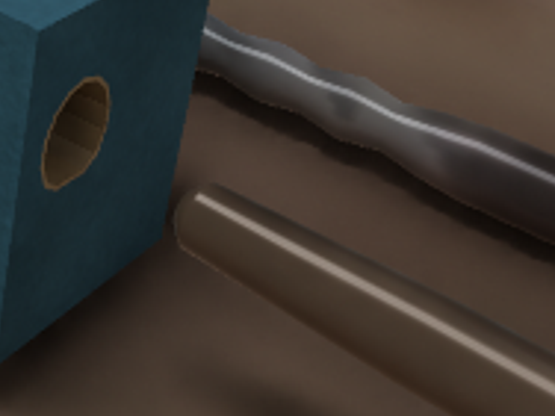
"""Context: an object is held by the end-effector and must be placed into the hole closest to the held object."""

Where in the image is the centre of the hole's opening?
(77, 133)
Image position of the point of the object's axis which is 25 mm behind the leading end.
(462, 364)
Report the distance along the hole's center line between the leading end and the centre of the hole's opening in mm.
9.4 mm
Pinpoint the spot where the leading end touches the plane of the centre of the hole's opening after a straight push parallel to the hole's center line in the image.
(83, 159)
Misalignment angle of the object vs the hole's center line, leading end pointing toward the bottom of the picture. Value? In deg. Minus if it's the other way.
-4
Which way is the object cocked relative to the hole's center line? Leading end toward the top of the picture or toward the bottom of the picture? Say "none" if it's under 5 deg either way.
none
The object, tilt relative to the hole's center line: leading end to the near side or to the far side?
near side
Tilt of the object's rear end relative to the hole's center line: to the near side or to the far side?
far side
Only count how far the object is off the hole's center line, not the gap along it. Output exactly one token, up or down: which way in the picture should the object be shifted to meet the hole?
up
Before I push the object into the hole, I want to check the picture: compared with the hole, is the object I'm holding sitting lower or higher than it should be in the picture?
lower
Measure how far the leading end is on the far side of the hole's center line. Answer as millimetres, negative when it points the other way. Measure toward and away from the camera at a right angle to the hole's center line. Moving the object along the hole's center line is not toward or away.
3.0
